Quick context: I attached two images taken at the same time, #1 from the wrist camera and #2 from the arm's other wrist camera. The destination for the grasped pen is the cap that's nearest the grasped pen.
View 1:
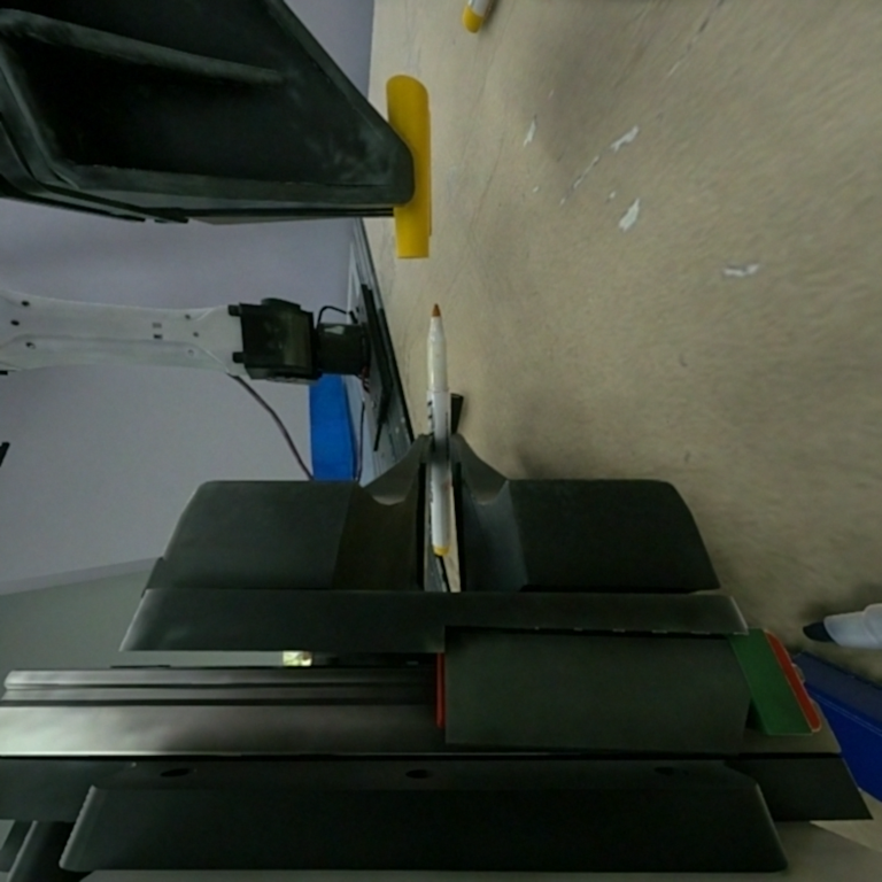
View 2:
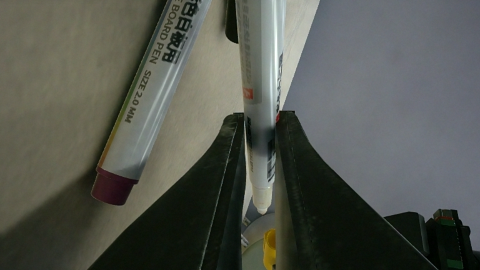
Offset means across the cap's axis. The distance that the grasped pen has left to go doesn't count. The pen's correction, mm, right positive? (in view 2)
8.0 mm
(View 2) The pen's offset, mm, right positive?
-8.0 mm
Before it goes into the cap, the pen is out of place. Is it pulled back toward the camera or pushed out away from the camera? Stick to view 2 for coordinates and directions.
Pushed out
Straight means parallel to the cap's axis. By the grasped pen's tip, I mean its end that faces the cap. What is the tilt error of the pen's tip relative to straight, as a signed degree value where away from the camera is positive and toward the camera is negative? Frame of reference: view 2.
-2°
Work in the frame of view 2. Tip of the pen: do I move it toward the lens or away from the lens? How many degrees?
Away from the lens, 2°
